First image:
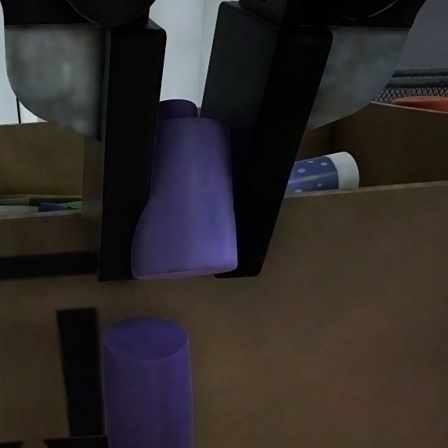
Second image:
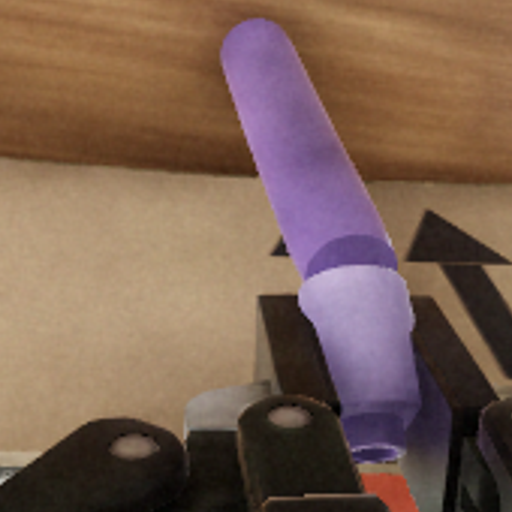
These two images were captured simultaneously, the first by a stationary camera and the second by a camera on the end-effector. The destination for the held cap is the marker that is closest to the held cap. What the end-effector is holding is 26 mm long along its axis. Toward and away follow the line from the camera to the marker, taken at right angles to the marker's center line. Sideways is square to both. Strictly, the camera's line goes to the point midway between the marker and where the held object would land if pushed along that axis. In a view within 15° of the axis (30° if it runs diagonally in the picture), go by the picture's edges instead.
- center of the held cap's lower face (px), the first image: (183, 274)
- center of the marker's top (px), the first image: (144, 335)
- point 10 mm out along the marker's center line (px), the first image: (143, 286)
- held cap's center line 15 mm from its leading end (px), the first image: (175, 179)
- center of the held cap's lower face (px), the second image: (351, 286)
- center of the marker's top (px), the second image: (351, 273)
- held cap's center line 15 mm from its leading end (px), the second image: (362, 380)
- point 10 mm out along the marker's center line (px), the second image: (365, 309)
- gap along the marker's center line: 15.3 mm
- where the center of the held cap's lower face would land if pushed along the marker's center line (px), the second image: (329, 231)
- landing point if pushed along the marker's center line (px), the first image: (182, 358)
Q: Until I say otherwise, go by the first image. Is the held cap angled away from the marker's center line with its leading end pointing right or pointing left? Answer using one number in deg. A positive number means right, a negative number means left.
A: 4
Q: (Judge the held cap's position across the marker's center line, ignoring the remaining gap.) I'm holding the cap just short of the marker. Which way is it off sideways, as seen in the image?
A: Right.
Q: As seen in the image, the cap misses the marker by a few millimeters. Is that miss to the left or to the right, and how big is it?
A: To the right, 6.5 mm
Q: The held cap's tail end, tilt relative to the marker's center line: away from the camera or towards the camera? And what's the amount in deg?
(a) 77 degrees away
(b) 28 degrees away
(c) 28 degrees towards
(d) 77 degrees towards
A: b
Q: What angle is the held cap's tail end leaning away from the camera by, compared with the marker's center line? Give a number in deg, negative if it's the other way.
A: 28
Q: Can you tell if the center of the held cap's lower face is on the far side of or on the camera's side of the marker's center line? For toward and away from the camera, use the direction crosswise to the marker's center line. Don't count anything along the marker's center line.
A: camera's side
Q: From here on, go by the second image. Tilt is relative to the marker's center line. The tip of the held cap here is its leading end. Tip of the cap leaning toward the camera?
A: Yes
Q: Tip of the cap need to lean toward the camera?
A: No
